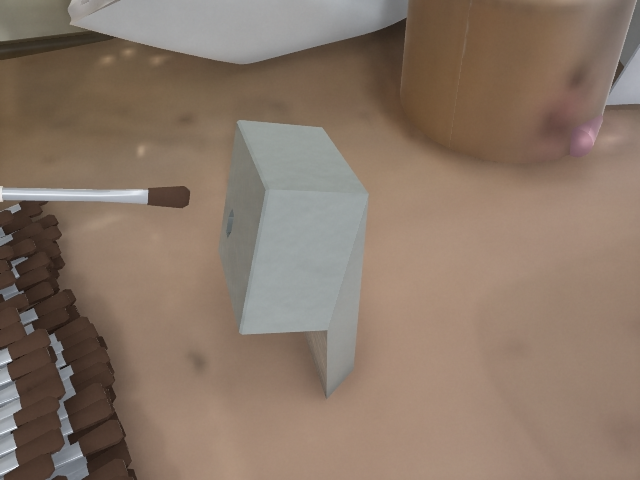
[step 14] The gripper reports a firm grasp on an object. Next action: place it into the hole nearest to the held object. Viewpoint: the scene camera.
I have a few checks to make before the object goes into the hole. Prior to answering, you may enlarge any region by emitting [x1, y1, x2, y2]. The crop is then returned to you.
[50, 100, 290, 340]
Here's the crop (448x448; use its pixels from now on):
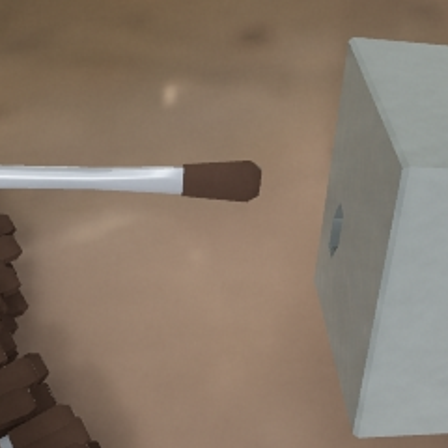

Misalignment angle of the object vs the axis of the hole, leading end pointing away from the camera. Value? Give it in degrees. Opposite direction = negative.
0

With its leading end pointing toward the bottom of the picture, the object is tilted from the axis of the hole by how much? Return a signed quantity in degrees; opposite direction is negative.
-1

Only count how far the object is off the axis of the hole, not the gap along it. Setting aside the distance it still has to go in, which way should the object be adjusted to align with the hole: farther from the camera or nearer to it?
Nearer

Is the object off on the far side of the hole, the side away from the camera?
Yes
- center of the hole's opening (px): x=335, y=231
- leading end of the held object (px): x=260, y=181
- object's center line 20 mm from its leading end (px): x=100, y=178
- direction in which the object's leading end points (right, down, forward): [0.93, -0.01, 0.36]
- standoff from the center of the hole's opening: 9 mm
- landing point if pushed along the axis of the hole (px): x=326, y=184
